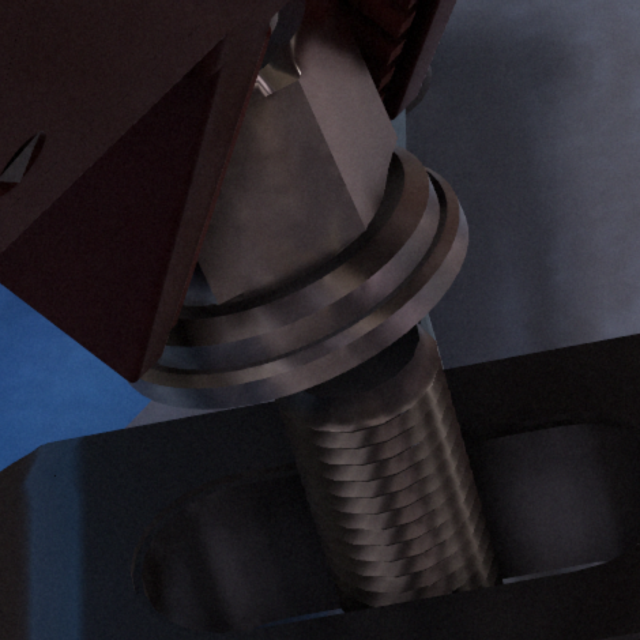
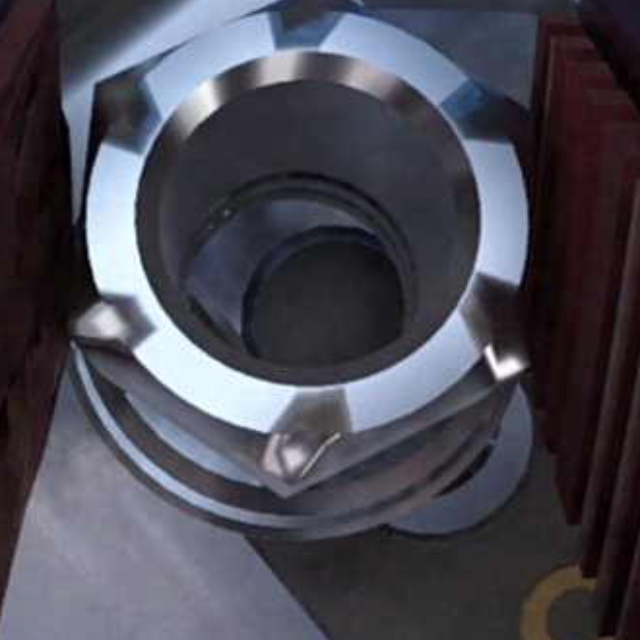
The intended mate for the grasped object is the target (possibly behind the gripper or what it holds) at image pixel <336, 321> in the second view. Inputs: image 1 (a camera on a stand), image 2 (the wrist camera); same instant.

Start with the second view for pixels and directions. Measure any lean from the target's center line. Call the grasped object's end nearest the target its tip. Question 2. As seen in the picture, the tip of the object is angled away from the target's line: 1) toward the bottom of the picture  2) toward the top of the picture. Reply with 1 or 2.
1

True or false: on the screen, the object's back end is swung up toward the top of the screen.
True

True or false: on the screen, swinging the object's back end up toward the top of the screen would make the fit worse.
True

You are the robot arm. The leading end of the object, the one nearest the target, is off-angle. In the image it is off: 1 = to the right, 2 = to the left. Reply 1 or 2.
2

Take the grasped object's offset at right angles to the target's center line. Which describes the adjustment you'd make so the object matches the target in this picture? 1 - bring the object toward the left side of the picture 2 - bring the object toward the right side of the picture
2

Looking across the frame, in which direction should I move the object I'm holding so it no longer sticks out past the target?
To the right.

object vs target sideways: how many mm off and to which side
3 mm, left

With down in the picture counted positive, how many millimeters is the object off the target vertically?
-1 mm

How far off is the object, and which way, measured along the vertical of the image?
1 mm toward the top
